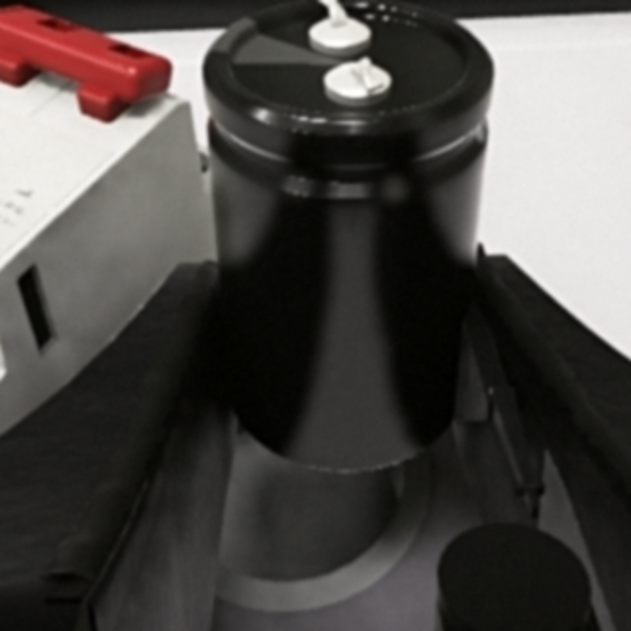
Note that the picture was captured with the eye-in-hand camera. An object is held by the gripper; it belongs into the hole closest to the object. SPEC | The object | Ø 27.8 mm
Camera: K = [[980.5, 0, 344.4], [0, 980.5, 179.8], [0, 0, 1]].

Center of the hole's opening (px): x=288, y=469
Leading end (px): x=345, y=385
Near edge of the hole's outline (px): x=288, y=581
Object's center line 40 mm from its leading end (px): x=348, y=90
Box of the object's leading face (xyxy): [228, 308, 461, 478]
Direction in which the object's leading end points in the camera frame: [-0.01, 0.83, 0.56]
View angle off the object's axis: 44 deg
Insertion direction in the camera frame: [-0.01, 0.73, 0.68]
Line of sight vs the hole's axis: 31 deg
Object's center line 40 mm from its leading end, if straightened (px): x=349, y=127
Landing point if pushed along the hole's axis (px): x=343, y=468
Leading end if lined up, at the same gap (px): x=283, y=386
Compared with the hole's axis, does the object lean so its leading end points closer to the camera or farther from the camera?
Closer
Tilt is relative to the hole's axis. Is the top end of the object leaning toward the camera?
No
